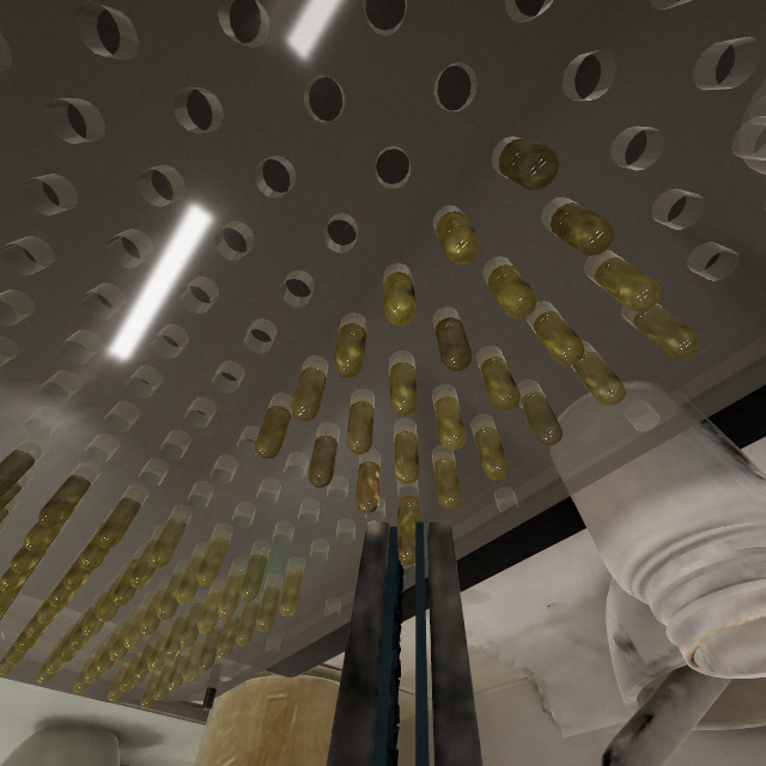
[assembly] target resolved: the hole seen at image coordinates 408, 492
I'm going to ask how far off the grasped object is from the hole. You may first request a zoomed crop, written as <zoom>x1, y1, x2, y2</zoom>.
<zoom>300, 440, 450, 590</zoom>
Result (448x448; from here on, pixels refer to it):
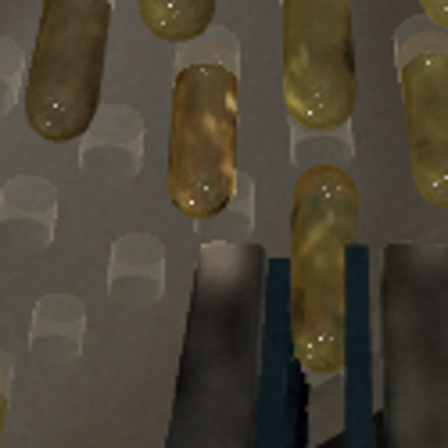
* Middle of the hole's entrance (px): (322, 156)
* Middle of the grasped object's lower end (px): (325, 170)
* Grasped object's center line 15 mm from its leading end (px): (324, 317)
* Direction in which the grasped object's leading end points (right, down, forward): [0.06, -0.59, 0.80]
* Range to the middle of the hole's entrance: 12.5 cm
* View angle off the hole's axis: 51°
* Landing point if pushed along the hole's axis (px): (322, 119)
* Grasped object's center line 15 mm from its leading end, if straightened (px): (334, 315)
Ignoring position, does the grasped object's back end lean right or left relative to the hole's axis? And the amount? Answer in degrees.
Left, 3°
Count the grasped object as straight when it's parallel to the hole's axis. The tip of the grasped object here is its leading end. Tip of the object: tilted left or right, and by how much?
Right by 3°
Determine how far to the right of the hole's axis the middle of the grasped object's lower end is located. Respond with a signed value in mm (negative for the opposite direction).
0.3
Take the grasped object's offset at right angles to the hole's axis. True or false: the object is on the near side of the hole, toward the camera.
True
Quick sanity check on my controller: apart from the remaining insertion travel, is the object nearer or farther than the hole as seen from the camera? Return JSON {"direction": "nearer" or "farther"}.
{"direction": "nearer"}
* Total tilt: 4°
